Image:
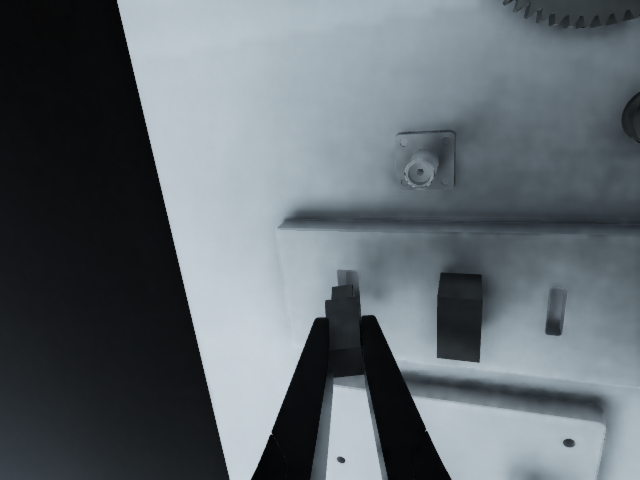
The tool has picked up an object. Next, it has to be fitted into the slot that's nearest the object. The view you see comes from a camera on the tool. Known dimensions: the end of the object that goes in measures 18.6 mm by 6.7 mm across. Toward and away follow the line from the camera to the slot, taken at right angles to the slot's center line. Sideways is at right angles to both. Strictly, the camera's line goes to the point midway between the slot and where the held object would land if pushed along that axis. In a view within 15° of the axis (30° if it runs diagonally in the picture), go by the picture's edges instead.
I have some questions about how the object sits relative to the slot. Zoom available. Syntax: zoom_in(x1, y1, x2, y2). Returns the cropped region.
zoom_in(270, 210, 440, 380)
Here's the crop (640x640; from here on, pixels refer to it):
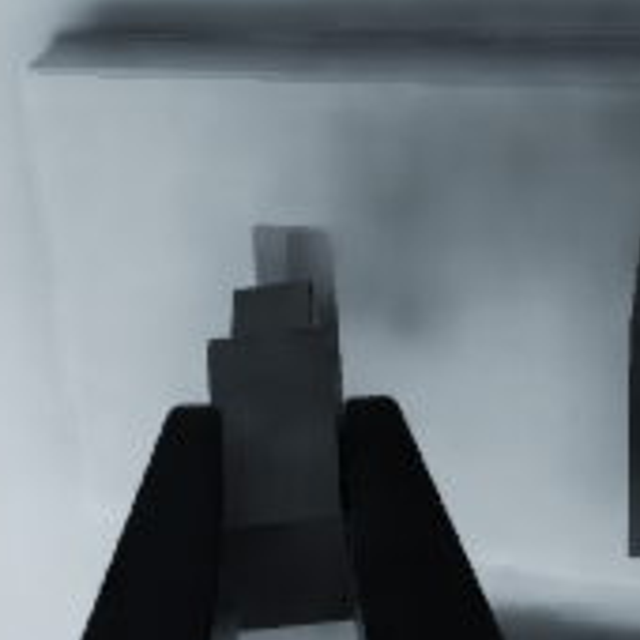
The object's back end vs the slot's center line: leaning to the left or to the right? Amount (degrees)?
right, 14.6°
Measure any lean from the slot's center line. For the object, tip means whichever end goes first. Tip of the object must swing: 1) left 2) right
2
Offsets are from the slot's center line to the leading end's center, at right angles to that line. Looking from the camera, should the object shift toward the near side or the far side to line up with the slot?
Far side
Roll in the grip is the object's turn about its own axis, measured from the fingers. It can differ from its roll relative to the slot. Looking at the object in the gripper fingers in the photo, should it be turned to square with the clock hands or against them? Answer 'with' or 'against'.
with
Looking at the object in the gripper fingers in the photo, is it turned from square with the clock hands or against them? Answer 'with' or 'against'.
against
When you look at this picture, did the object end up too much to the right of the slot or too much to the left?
right
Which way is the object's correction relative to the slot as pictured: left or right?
Left
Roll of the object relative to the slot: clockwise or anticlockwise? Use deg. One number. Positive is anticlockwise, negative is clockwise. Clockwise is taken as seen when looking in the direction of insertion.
4.7
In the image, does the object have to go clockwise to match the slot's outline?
Yes.
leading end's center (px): (289, 374)
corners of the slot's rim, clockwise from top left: (251, 224), (331, 228), (344, 415), (267, 408)
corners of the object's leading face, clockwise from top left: (232, 289), (310, 279), (343, 455), (269, 464)
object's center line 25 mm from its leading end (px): (290, 569)
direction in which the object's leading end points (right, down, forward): [0.05, -0.43, 0.90]
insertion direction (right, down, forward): [0.31, -0.37, 0.87]
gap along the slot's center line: 9.6 mm
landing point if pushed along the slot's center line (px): (315, 320)
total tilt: 14.9°
